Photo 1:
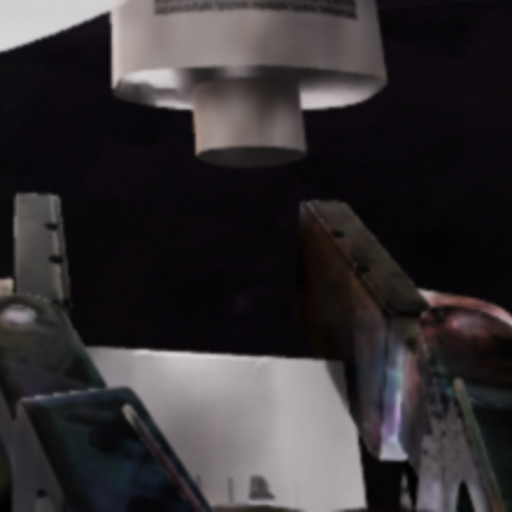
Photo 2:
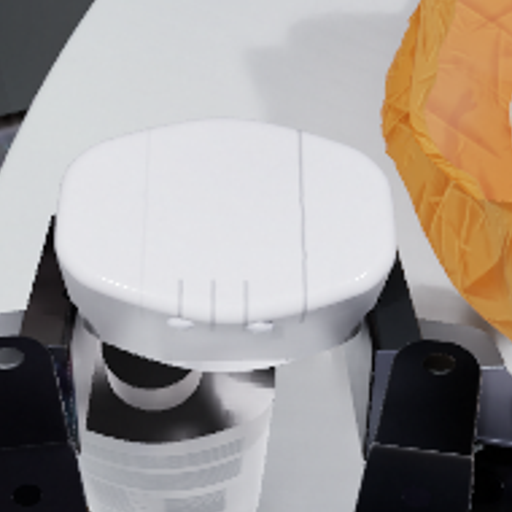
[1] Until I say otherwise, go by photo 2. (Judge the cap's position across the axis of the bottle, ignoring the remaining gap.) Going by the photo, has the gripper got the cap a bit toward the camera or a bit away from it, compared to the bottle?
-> A bit toward the camera, 2.5 mm.
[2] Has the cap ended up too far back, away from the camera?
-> No
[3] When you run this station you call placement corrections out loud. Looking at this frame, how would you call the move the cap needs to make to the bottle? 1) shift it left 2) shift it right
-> 1
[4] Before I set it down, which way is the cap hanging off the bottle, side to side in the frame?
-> Right
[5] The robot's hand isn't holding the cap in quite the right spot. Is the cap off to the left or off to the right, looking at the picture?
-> It's off to the right.
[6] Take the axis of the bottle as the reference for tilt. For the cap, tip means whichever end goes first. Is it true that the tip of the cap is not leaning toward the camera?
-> Yes
